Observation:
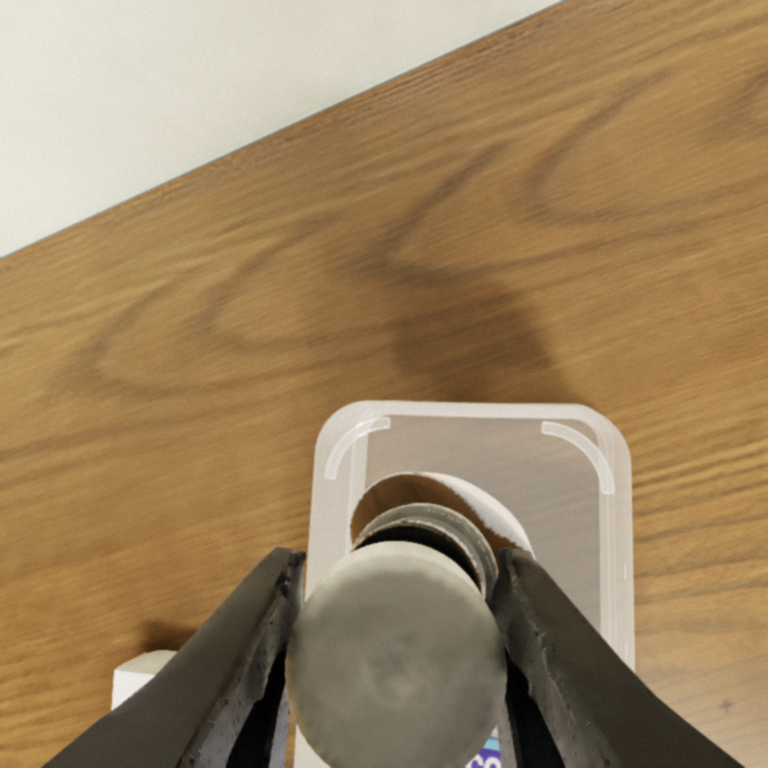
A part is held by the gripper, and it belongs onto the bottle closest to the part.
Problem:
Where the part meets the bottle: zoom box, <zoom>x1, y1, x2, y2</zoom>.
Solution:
<zoom>170, 388, 550, 768</zoom>
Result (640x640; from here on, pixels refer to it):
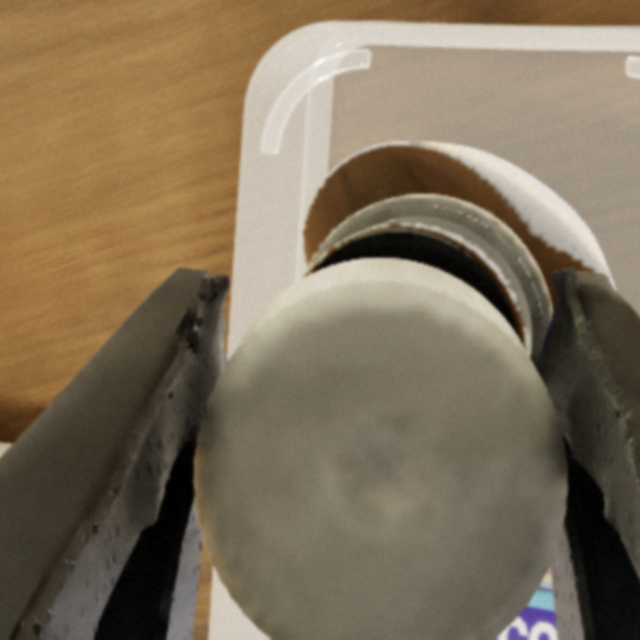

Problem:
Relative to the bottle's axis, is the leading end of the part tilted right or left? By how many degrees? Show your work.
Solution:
Leading end at (381, 424)
10 mm back along its center line: (380, 457)
If it were straight, that would be at (357, 457)
The difference has a component of 21.9 px right
At about 11.71 px/mm, that's 21.9 / 11.71 = 1.9 mm
Its rear end leans asin(1.9 / 10) = 11° that way, so its leading end points left
Final answer: 11 degrees left

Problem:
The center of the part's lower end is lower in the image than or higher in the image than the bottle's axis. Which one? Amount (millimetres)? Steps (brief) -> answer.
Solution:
Leading end at (381, 424), bottle at (399, 353)
Gap along the axis ≈ 6.4 mm
Pushed straight on, it lands at (393, 406)
Its miss has a component of 53.0 px down in the image
Scale that way ≈ 10.44 px/mm
Offset = 53.0 / 10.44 = 5.1 mm
Final answer: 5.1 mm lower

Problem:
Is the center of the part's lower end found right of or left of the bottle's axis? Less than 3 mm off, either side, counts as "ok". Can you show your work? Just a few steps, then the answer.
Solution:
Leading end at (381, 424), bottle at (399, 353)
Gap along the axis ≈ 6.4 mm
Pushed straight on, it lands at (393, 406)
Its miss has a component of 6.4 px left
Scale that way ≈ 9.83 px/mm
Offset = 6.4 / 9.83 = 0.7 mm
Final answer: ok
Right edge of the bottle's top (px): (526, 359)
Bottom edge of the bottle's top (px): (400, 486)
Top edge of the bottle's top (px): (398, 225)
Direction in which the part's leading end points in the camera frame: [0.03, 0.15, 0.99]
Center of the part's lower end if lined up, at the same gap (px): (387, 367)
